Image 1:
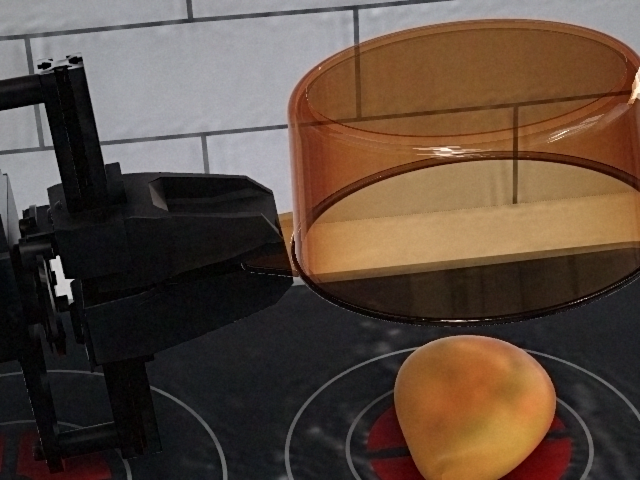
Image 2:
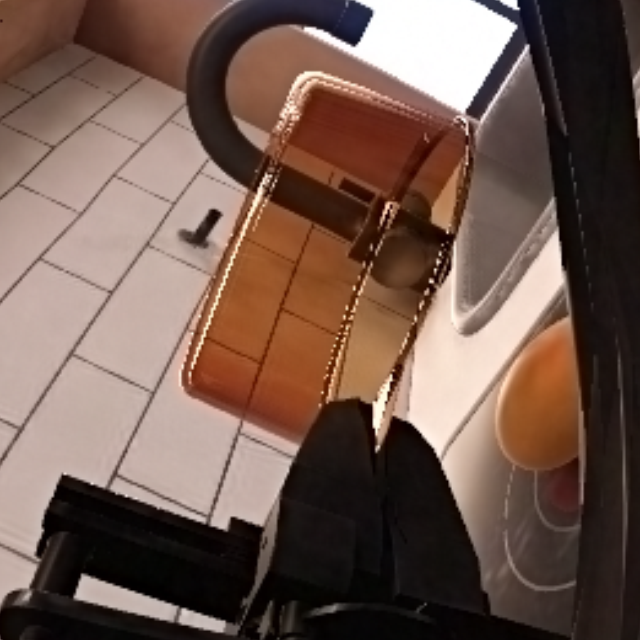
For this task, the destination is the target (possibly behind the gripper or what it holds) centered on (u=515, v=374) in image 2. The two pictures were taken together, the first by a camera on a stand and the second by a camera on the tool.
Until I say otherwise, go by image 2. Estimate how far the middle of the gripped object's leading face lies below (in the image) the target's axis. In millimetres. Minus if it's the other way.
-4.7

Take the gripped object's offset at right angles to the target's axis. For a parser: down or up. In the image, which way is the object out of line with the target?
up

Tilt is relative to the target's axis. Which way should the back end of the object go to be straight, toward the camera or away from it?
Away from the camera, by 2°.

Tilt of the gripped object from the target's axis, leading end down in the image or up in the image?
up

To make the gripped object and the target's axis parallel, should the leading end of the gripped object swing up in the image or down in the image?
down
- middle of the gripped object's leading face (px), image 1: (478, 233)
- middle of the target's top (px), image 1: (464, 357)
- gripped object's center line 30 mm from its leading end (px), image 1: (467, 109)
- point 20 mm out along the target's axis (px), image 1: (464, 286)
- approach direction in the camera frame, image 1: [0.05, 0.87, 0.49]
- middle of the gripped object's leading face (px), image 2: (391, 288)
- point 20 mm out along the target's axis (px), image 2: (443, 337)
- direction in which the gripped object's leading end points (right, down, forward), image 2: [0.91, 0.34, 0.23]
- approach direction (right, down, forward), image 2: [0.88, 0.42, 0.21]
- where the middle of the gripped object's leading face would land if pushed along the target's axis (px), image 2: (524, 357)
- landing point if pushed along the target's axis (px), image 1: (478, 365)

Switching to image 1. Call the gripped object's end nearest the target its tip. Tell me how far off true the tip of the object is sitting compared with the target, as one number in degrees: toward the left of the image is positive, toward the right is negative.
-4°
